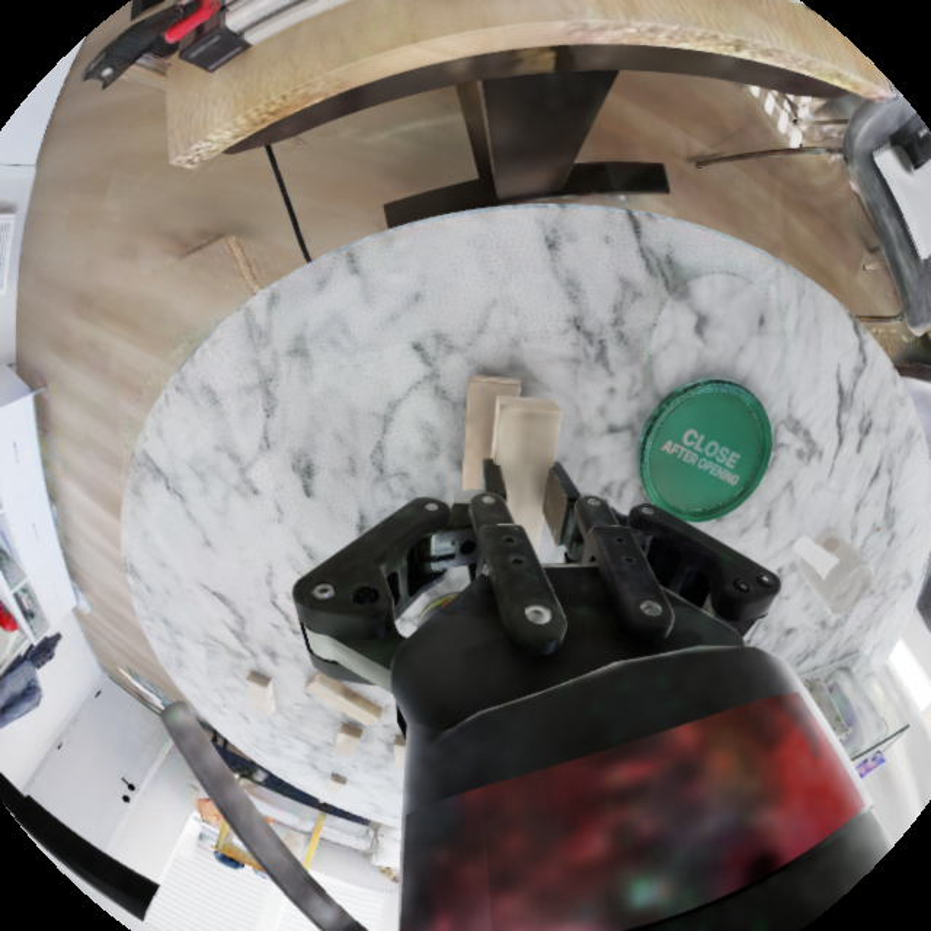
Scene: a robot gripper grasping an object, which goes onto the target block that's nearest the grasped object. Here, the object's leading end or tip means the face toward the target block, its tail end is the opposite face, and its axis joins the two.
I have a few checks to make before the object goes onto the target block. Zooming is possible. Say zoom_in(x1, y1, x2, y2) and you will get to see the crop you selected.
zoom_in(360, 290, 620, 550)
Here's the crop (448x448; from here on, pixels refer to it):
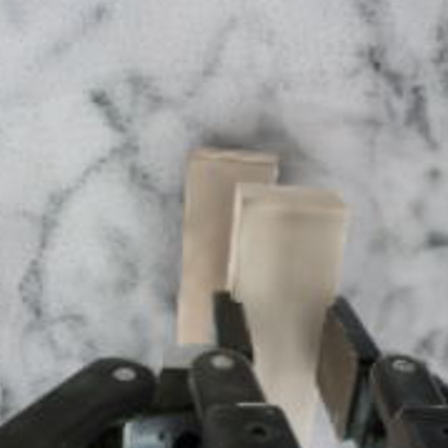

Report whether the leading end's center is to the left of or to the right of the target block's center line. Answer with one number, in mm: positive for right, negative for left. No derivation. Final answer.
13.9

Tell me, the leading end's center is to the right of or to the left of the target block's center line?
right

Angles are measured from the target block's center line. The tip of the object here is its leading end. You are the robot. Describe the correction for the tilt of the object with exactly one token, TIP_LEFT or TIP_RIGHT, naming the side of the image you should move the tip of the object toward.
TIP_RIGHT

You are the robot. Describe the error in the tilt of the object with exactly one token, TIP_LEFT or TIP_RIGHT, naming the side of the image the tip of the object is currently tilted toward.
TIP_LEFT

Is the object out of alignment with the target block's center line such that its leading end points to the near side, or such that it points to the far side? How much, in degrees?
near side, 1.8°
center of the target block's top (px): (221, 287)
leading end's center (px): (269, 321)
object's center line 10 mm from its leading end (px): (275, 340)
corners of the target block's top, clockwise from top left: (185, 154), (279, 163), (252, 402), (171, 393)
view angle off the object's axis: 28.9°
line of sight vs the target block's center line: 22.9°
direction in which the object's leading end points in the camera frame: [-0.02, -0.44, 0.90]
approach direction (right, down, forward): [0.11, -0.41, 0.91]
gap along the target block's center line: 18.6 mm
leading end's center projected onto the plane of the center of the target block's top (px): (269, 294)
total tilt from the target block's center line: 7.7°
